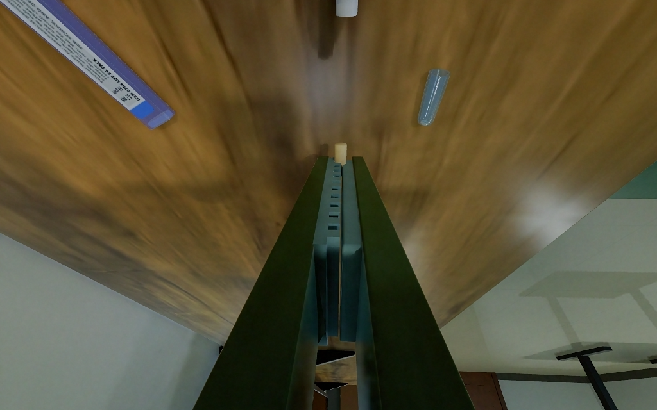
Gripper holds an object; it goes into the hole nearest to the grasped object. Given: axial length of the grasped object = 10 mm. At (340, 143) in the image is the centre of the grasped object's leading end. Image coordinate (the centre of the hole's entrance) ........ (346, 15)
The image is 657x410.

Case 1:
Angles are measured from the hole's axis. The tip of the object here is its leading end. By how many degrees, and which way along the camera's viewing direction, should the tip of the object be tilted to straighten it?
18° toward the camera
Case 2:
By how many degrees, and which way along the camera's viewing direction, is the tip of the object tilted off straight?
18° away from the camera
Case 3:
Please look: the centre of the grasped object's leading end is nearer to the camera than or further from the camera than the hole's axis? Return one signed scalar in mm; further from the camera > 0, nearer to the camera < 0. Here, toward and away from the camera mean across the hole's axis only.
0.8
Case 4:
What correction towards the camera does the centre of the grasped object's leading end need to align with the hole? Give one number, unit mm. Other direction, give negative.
0.8
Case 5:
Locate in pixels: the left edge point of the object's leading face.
(334, 143)
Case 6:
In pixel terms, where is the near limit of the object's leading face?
(340, 145)
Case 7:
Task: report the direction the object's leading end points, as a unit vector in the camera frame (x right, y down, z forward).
[-0.01, -0.89, -0.46]
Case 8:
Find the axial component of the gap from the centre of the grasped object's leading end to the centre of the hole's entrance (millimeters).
29.7 mm
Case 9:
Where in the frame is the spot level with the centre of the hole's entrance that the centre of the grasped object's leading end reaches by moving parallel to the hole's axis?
(342, 14)
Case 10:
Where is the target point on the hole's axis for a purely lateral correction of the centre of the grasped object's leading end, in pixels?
(343, 145)
